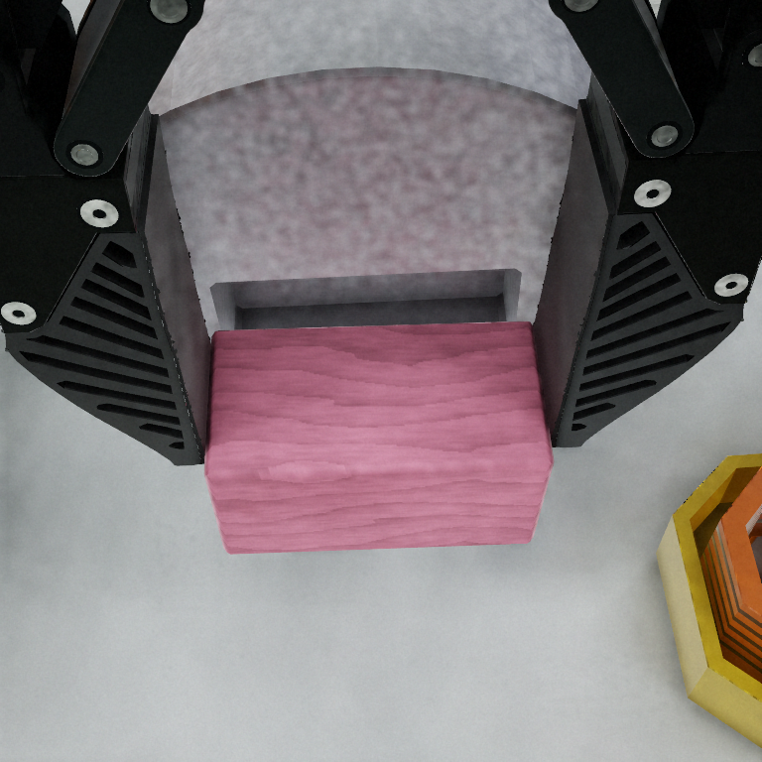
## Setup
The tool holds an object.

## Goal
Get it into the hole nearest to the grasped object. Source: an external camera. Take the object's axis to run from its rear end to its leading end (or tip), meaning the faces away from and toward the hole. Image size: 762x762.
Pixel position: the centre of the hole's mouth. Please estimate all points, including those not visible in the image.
(368, 326)
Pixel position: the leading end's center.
(373, 369)
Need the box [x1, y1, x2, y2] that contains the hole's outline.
[208, 267, 522, 377]
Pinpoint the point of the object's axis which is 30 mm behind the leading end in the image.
(378, 496)
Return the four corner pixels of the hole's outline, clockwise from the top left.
(208, 283), (522, 267), (511, 364), (233, 377)
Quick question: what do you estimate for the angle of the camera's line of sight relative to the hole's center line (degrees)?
53°
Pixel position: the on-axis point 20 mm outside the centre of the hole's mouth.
(371, 402)
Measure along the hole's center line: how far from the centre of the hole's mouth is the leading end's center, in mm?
14 mm
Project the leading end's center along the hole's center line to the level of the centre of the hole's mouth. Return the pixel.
(371, 315)
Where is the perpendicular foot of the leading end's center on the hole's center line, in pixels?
(370, 380)
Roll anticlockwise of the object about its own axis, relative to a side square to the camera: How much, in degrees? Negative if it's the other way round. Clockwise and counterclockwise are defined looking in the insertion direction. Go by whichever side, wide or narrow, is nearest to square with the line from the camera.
-2
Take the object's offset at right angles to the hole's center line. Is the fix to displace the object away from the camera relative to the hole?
Yes
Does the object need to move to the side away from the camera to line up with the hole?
Yes
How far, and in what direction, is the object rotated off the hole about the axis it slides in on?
2 degrees clockwise
